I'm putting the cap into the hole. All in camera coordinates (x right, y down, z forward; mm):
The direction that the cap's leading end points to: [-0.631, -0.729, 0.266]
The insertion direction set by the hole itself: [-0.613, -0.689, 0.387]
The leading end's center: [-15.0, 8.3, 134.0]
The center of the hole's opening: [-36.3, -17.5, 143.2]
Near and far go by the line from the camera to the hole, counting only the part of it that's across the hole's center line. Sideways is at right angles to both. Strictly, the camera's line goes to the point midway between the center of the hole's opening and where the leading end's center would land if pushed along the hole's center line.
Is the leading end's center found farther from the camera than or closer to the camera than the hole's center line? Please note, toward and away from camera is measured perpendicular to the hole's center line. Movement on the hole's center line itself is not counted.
farther

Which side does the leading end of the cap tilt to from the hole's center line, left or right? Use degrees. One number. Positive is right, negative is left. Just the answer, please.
0

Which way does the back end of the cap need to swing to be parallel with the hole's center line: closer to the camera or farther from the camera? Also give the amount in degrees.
closer, 7°
